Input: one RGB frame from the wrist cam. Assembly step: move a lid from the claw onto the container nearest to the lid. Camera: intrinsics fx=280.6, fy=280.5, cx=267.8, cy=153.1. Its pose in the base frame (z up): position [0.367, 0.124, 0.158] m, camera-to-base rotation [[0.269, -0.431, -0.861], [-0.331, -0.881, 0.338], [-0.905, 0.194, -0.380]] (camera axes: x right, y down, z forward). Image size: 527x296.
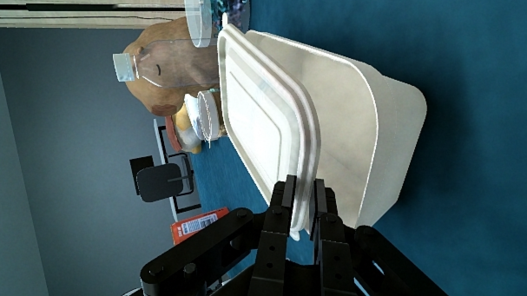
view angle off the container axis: 64°
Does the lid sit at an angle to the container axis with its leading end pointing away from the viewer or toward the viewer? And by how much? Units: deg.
2° toward
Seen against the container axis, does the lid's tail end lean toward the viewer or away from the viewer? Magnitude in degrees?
2° away
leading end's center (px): (258, 119)
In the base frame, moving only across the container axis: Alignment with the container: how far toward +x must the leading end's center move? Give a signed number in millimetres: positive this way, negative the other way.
25.2
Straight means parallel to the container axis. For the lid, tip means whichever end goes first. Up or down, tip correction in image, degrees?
Down 3°
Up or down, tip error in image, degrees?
Up 3°
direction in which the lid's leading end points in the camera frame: [0.91, -0.24, 0.34]
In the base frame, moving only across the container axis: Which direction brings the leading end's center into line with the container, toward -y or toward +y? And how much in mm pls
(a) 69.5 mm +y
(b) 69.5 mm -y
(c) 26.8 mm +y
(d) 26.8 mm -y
d
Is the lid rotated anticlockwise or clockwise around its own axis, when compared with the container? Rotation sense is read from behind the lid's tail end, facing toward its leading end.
clockwise
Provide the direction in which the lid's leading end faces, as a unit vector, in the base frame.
[0.05, 0.02, -1.00]
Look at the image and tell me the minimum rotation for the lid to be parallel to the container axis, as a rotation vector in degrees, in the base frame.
[-1, 3, 0]
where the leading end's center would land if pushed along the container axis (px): (264, 118)
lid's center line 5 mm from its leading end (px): (252, 120)
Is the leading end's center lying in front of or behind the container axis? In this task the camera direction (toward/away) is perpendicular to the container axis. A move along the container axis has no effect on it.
behind
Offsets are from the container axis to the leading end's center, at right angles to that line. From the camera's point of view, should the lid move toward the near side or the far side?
Toward the near side.
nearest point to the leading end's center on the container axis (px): (276, 130)
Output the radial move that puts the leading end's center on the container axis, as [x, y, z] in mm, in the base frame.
[25.2, -26.8, 0.0]
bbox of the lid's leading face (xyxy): [221, 8, 333, 248]
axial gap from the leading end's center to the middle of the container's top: 5.8 mm
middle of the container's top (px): (283, 129)
